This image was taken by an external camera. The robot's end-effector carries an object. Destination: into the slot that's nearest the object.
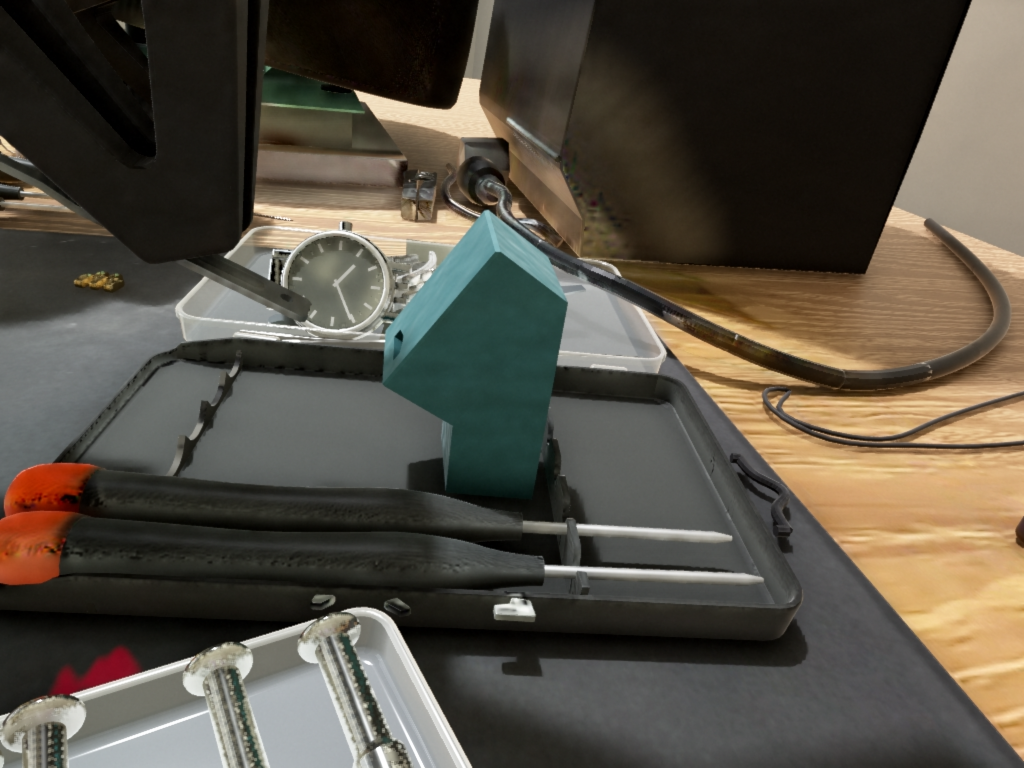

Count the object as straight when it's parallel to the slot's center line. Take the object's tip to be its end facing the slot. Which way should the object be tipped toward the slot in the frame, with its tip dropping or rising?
dropping

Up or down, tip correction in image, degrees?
Down 5°

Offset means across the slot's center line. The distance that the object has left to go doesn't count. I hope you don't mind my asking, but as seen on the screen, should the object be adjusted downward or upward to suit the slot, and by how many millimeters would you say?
Upward, 3.6 mm

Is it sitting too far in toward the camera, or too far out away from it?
Too far out away from it

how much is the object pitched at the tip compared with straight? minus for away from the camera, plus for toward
+3°
